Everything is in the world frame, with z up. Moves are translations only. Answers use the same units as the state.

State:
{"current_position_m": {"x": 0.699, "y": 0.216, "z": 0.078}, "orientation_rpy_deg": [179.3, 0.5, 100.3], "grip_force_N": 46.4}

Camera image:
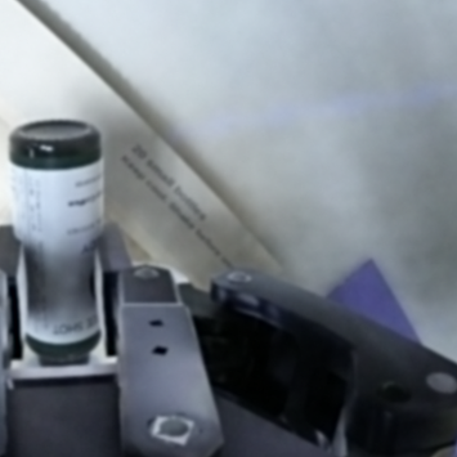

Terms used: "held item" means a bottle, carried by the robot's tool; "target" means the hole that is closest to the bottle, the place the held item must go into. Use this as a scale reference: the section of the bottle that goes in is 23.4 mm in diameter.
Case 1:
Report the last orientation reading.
[179.3, 0.5, 100.3]
